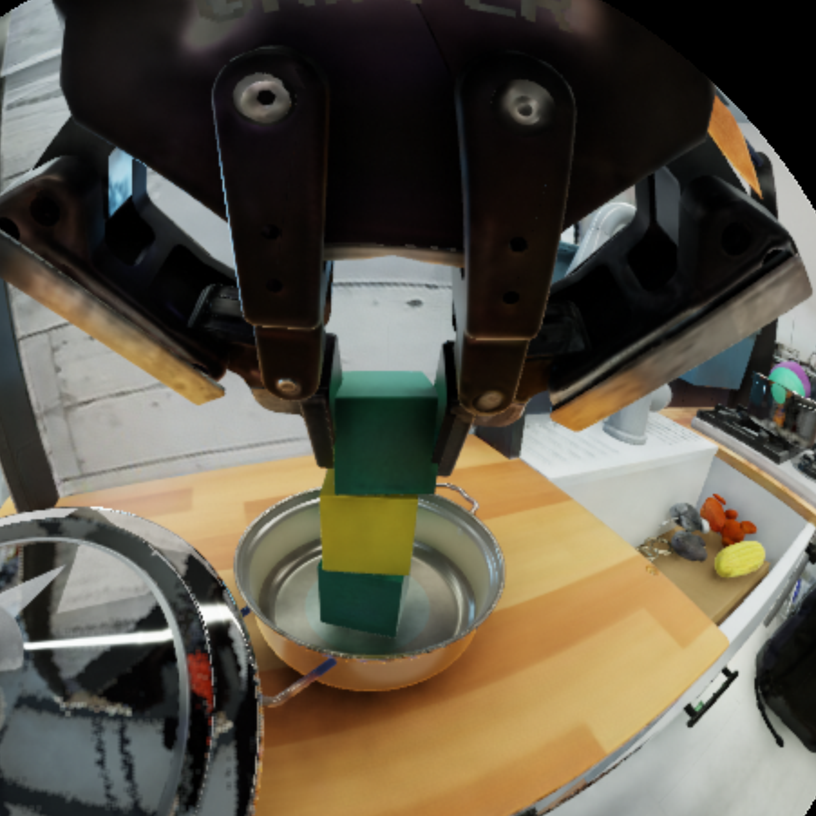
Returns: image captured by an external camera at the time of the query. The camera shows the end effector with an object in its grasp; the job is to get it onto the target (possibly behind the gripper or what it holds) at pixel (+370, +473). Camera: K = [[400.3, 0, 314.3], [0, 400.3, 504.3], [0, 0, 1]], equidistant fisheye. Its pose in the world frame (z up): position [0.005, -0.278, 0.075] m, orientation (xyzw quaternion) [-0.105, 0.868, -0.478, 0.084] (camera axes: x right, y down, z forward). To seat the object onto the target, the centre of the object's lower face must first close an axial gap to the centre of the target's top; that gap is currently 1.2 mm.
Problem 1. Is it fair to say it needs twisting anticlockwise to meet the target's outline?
No
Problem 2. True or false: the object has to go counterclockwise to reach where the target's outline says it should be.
False.
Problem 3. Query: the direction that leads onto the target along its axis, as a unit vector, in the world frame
[0.00, 0.00, -1.00]
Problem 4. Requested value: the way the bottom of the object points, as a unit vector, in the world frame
[0.00, -0.01, -1.00]
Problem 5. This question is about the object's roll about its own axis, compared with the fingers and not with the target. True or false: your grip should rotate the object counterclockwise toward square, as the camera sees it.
False
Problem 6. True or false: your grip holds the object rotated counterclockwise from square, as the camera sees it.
True
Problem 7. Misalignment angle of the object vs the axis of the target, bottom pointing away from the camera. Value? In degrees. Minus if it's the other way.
1
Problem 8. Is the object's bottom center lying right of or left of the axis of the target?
Right
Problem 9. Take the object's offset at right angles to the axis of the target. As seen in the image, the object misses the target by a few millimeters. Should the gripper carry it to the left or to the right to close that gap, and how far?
To the left, 3.3 mm
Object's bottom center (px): [381, 471]
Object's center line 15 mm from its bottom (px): [382, 427]
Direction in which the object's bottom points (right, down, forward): [0.05, 0.84, 0.54]
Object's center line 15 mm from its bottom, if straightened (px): [382, 427]
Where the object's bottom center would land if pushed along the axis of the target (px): [381, 475]
